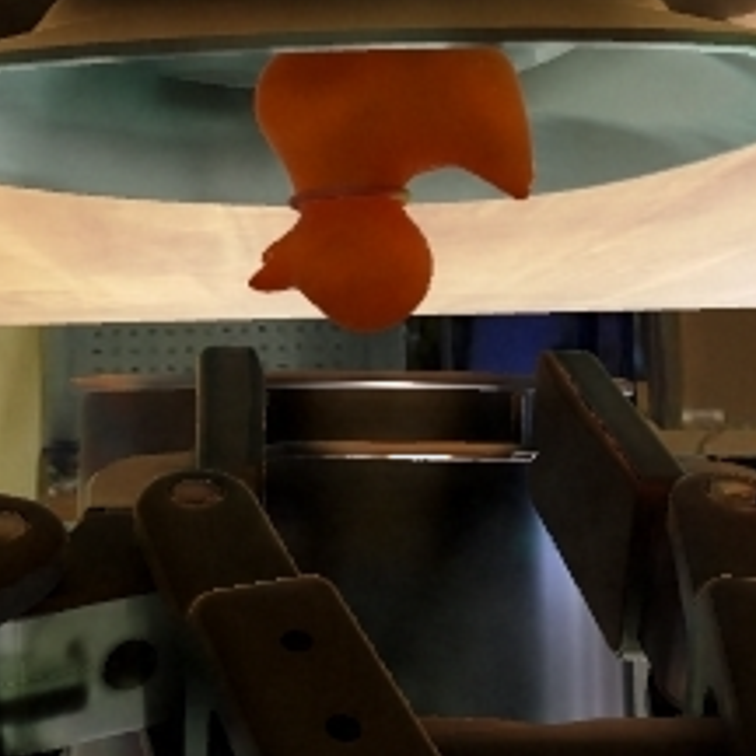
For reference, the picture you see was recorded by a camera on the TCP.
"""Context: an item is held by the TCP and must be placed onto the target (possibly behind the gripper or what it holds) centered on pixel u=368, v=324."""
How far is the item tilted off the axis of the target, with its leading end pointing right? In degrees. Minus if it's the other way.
1

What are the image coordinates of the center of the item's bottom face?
(345, 381)

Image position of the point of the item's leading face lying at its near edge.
(341, 367)

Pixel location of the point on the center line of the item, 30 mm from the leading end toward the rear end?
(347, 563)

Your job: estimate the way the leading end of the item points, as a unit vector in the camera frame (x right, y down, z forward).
[0.00, -0.98, 0.22]

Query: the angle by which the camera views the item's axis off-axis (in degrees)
88 degrees

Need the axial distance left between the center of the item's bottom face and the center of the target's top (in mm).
10 mm

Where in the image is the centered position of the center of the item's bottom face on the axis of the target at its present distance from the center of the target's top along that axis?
(370, 380)

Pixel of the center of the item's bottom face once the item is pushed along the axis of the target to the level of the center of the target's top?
(342, 326)
